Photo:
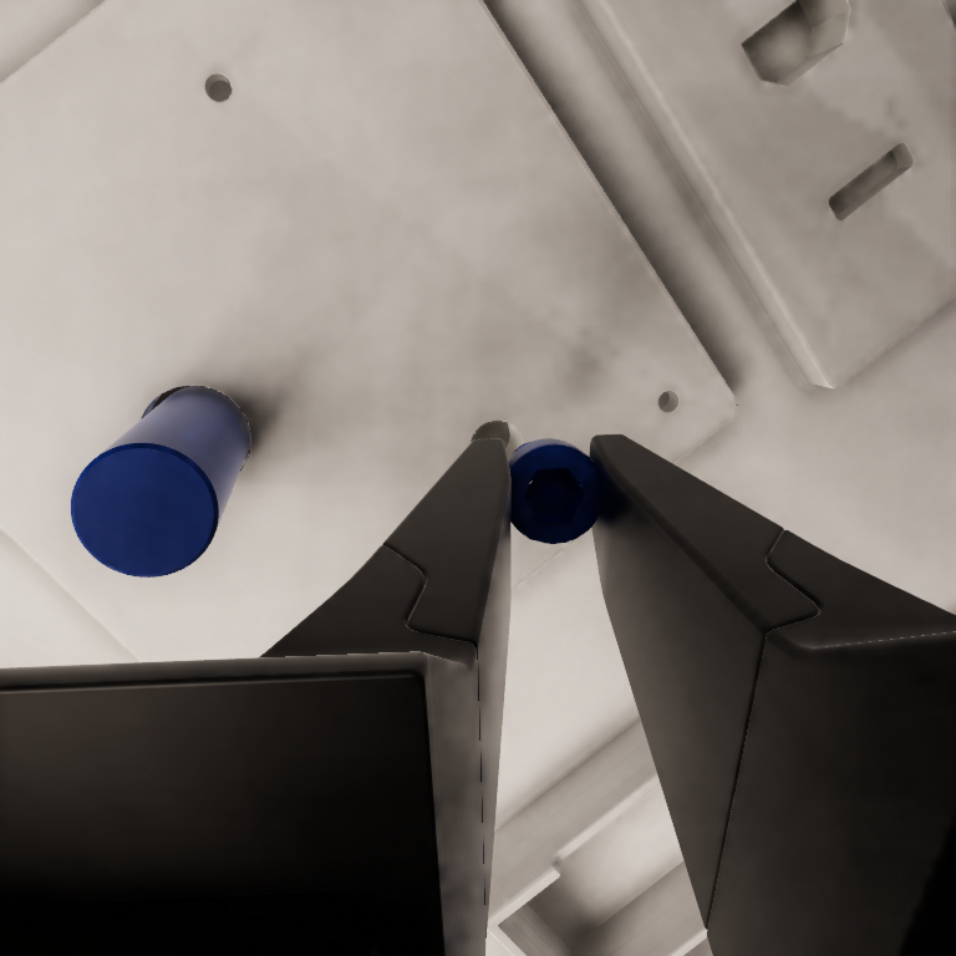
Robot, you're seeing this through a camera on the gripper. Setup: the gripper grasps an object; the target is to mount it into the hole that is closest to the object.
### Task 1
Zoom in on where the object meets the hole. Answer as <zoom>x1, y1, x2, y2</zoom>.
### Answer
<zoom>410, 380, 630, 600</zoom>
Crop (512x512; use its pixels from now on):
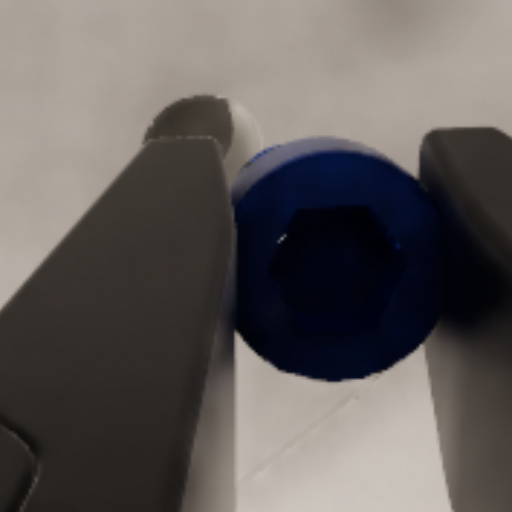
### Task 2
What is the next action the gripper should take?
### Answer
Swing the object's tail end 9° to the right and 6° toward the bottom of the picture, pivoting on its leading end. Shift the object 3 mm to the left. Then slide it straight in.
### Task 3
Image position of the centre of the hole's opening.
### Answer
(202, 155)
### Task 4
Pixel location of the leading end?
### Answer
(289, 202)
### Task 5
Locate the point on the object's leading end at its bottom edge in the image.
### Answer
(288, 262)
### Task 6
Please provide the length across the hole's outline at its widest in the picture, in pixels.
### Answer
120
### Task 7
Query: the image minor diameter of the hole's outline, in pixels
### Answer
114
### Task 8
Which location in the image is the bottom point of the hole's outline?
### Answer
(201, 213)
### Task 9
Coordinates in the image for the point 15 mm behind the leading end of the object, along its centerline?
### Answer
(311, 233)
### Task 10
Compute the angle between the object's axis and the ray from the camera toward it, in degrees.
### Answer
9
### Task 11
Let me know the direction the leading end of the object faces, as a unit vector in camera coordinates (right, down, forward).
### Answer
[-0.02, -0.14, 0.99]
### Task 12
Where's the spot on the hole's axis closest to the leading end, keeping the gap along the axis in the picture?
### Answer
(245, 199)
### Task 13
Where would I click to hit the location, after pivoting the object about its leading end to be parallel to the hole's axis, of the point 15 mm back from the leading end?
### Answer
(350, 259)
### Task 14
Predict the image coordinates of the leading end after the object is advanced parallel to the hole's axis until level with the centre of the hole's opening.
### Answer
(241, 157)
